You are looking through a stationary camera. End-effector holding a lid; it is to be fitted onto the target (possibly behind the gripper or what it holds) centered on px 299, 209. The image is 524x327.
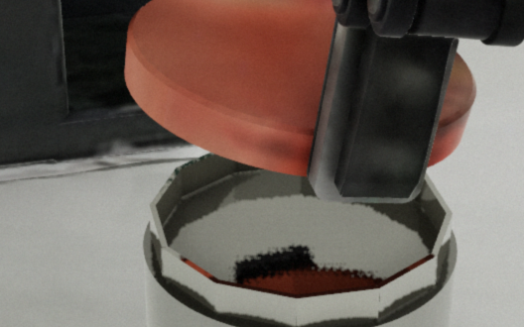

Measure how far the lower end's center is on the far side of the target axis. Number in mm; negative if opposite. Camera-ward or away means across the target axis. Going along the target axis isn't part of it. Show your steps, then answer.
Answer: Lower end at (294, 92), target at (299, 209)
Gap along the axis ≈ 29.0 mm
Pushed straight on, it lands at (292, 203)
Its miss has a component of 5.8 px away from the camera
Scale that way ≈ 2.31 px/mm
Offset = 5.8 / 2.31 = 2.5 mm
Answer: +2.5

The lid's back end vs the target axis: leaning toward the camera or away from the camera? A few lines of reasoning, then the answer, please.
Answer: If it were straight, the lid would be seen about 62° from end-on
It's seen about 65° from end-on
Its back end leans 65 - 62 = 3° away from the camera, so its lower end points toward the camera
Answer: Away

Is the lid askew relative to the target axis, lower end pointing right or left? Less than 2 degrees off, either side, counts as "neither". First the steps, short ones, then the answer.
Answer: Lower end at (294, 92)
10 mm back along its center line: (302, 51)
If it were straight, that would be at (294, 51)
The difference has a component of 7.5 px right
At about 4.61 px/mm, that's 7.5 / 4.61 = 1.6 mm
Its back end leans asin(1.6 / 10) = 9° that way, so its lower end points left
Answer: Left

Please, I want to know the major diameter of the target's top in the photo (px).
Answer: 299 px

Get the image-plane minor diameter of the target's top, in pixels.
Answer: 160 px

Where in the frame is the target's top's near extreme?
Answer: (298, 297)

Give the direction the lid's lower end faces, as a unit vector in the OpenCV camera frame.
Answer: [-0.14, 0.87, 0.48]

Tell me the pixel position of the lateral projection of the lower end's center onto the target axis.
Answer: (301, 97)

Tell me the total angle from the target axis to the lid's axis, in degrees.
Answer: 10 degrees
